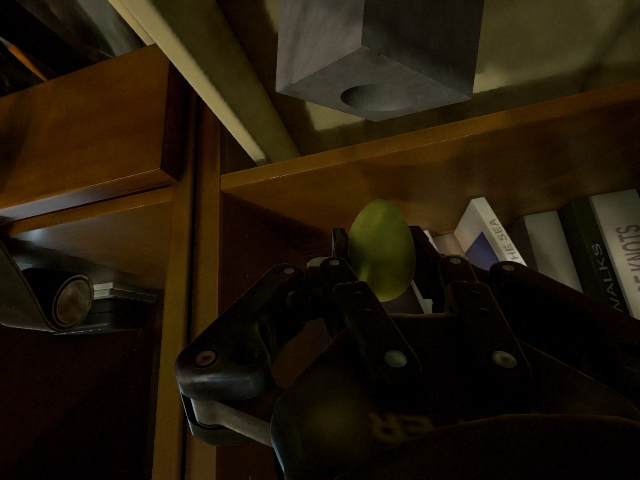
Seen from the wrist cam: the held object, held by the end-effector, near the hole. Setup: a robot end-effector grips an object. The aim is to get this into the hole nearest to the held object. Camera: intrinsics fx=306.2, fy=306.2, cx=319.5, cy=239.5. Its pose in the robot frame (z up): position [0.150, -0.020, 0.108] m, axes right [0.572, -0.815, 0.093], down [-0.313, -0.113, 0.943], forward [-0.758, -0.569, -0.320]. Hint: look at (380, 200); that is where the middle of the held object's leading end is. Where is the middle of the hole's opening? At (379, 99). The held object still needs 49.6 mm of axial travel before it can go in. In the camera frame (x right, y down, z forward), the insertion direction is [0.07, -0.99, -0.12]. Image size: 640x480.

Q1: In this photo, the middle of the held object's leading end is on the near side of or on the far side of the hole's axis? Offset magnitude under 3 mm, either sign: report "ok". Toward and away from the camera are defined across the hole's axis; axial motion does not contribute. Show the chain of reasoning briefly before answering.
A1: Leading end at (380, 200), hole at (379, 99)
Gap along the axis ≈ 49.6 mm
Pushed straight in, it lands at (389, 104)
Its miss has a component of 4.8 px to the far side
Scale that way ≈ 0.66 px/mm
Offset = 4.8 / 0.66 = 7.3 mm
=> Far side

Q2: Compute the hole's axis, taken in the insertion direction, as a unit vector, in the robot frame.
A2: [0.44, 0.12, -0.89]

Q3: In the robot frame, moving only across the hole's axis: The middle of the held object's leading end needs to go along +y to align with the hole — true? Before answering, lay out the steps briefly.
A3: Move right ≈ -5.5 mm, along [0.66, -0.72, 0.23]
Move to the far side ≈ -7.3 mm, along [-0.61, -0.69, -0.40]
y: -5.5 × -0.72 + -7.3 × -0.69 = 9.0 mm
=> Yes

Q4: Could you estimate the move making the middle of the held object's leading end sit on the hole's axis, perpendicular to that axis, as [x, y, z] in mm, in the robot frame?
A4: [0.8, 9.0, 1.6]

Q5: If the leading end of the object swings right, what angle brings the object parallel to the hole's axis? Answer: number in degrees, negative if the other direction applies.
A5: +4

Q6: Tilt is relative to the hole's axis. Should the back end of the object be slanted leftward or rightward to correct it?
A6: It should be slanted leftward.

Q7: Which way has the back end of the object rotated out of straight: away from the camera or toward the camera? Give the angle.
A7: Toward the camera, 19°

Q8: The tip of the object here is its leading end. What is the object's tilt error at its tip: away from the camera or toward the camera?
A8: The tip is off by 19° away from the camera.

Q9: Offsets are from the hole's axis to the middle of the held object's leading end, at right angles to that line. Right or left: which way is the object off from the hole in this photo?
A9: It's off to the right.

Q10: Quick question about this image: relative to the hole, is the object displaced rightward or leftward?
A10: It's displaced rightward.

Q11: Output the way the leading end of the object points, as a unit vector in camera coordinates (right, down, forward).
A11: [0.06, -0.97, 0.21]

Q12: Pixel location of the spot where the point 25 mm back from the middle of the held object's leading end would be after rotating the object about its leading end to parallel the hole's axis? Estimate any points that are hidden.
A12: (376, 245)
